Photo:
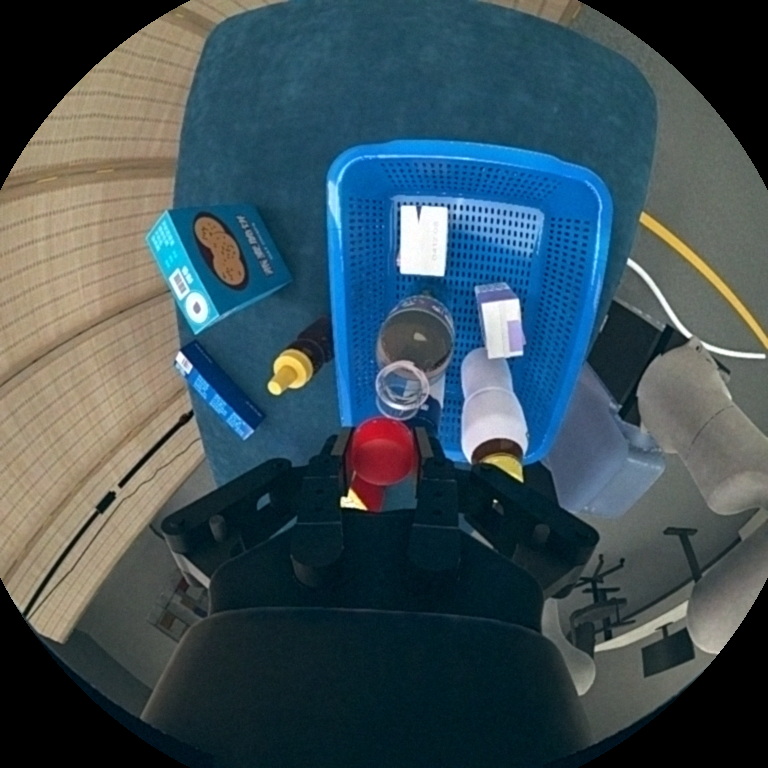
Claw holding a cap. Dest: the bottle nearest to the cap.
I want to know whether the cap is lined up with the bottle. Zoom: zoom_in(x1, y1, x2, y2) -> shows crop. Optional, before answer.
zoom_in(330, 360, 480, 510)
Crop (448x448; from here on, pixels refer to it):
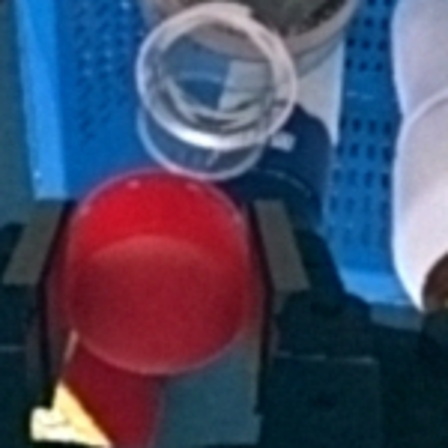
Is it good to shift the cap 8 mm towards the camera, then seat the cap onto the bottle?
No. Swing the cap's back end 9 degrees left and 12 degrees away from the camera, pivoting on its leading end. Then make that move, and guide it straight on.
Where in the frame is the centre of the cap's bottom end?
(158, 248)
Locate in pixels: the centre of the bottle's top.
(201, 128)
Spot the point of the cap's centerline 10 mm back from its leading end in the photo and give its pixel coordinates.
(157, 282)
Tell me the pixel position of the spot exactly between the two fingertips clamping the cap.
(158, 264)
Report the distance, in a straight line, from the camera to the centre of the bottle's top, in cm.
16.7 cm
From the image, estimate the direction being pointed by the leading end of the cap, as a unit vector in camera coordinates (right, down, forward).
[0.01, -0.37, 0.93]
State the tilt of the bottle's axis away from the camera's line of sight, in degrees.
36
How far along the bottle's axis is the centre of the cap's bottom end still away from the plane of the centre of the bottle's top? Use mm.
26 mm
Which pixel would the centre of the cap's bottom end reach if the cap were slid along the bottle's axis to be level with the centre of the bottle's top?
(187, 159)
